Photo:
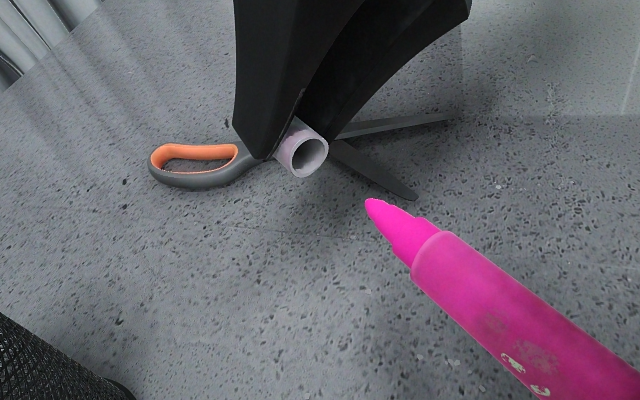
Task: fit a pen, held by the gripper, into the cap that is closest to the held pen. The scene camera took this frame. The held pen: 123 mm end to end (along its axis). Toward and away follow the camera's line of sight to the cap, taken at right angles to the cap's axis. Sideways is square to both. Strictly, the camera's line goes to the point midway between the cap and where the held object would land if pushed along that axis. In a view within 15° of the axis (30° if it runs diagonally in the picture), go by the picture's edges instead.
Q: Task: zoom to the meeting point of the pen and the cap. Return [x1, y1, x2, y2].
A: [200, 50, 440, 290]
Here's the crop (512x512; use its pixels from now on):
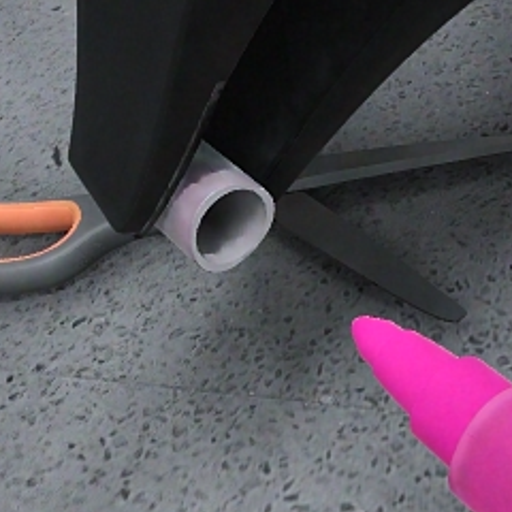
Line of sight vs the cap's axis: 46°
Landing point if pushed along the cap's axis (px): [225, 212]
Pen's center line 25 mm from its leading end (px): [497, 439]
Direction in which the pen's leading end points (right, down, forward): [-0.56, -0.51, 0.66]
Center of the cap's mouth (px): [231, 227]
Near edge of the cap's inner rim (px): [208, 207]
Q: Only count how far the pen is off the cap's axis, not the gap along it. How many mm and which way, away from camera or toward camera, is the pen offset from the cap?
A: 3.0 mm toward the camera.
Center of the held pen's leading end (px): [355, 322]
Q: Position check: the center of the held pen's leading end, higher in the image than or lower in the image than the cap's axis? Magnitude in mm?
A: Higher, 1.1 mm
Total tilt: 2°
